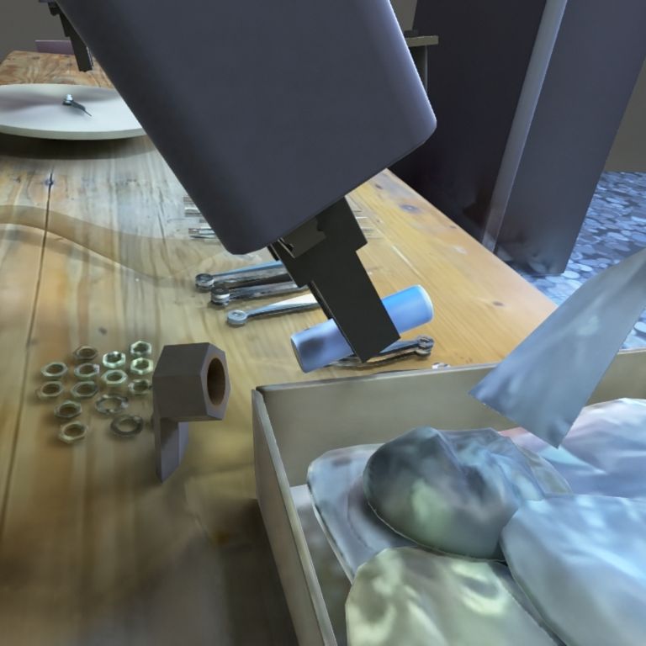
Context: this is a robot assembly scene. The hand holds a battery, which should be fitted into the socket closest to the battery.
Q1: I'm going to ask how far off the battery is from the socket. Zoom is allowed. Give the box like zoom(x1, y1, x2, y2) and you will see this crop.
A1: zoom(140, 210, 500, 570)
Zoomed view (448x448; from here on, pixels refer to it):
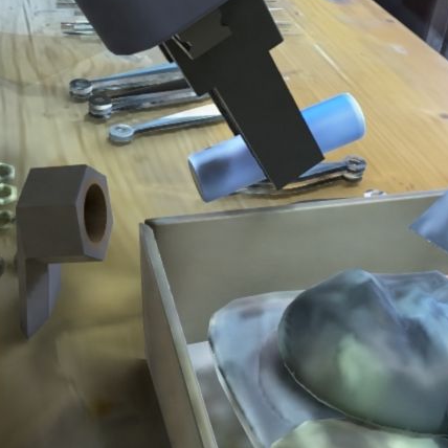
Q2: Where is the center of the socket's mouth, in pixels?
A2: (95, 213)
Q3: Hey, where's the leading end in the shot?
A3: (195, 180)
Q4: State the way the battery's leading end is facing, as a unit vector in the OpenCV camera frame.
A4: [-0.91, 0.36, -0.18]
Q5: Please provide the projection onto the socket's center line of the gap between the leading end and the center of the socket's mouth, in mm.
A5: 30.1 mm
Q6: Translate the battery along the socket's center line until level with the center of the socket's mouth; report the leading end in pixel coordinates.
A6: (93, 187)
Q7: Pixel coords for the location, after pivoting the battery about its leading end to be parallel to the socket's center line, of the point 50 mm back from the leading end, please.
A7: (378, 168)
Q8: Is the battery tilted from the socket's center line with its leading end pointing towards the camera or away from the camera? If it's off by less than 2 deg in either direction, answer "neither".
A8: Towards
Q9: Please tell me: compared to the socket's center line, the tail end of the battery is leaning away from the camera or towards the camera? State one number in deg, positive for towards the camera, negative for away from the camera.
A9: -20.3
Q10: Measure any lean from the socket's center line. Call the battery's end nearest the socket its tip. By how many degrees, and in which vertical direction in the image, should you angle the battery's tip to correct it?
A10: 18.6° up
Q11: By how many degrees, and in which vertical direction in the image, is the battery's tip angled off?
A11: 18.6° down
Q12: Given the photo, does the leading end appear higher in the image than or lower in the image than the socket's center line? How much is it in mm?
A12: Higher, 7.5 mm
